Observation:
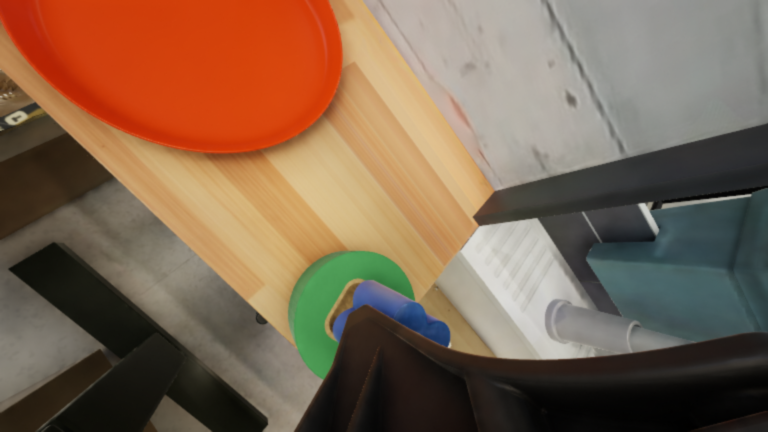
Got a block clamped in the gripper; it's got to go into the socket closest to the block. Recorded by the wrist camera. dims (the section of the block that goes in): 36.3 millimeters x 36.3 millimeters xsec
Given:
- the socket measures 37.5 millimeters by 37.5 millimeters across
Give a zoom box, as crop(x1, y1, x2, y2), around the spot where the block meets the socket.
crop(270, 240, 450, 420)
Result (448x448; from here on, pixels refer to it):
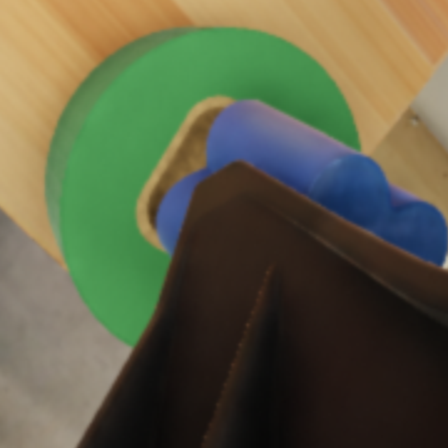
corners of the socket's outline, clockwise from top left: (210, 93), (311, 159), (246, 285), (133, 222)
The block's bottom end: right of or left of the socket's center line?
left
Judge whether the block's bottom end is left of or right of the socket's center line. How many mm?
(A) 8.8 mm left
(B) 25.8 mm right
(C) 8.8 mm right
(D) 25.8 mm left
A
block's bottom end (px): (250, 195)
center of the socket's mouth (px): (228, 189)
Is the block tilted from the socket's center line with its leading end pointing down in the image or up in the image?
up
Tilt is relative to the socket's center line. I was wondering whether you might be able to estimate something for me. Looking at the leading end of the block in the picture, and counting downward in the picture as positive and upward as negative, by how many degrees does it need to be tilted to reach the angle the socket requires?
+8°
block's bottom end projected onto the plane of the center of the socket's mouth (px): (197, 164)
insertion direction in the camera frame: [-0.43, 0.11, 0.89]
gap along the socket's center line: 36.4 mm
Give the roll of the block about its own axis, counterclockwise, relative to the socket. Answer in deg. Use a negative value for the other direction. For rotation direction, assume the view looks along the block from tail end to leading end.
-2
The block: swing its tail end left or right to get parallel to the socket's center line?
left
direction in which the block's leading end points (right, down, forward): [-0.50, -0.03, 0.87]
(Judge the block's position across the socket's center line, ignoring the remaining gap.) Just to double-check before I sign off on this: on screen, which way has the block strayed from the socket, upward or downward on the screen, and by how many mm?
Upward, 7.4 mm
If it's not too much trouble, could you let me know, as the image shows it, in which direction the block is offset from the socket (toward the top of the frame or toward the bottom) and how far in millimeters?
Toward the top of the frame, 7.4 mm
